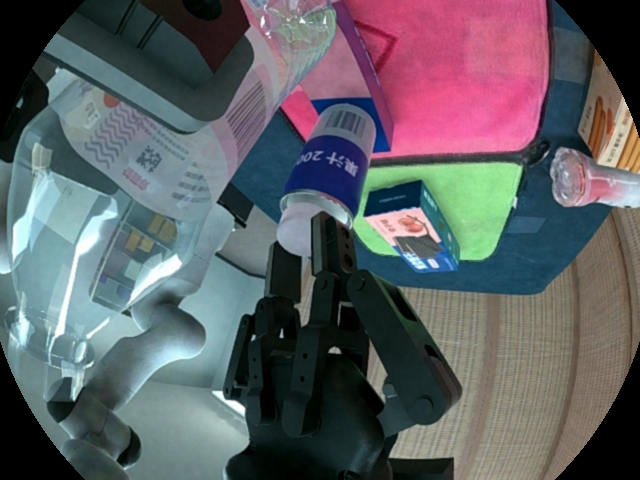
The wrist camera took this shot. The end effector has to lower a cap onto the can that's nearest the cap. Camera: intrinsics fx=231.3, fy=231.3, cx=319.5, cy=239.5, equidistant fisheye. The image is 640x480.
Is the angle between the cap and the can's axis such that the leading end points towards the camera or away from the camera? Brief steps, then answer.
If it were straight, the cap would be seen about 64° from end-on
It's seen about 42° from end-on
Its tail end leans 64 - 42 = 22° towards the camera, so its leading end points away from the camera
Final answer: Away
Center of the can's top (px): (316, 213)
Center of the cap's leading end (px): (306, 223)
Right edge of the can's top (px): (346, 224)
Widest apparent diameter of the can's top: 64 px
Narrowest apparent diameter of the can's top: 31 px
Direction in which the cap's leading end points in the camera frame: [0.11, -0.70, 0.70]
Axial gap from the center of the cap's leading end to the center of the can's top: 11.2 mm
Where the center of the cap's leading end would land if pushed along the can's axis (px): (311, 208)
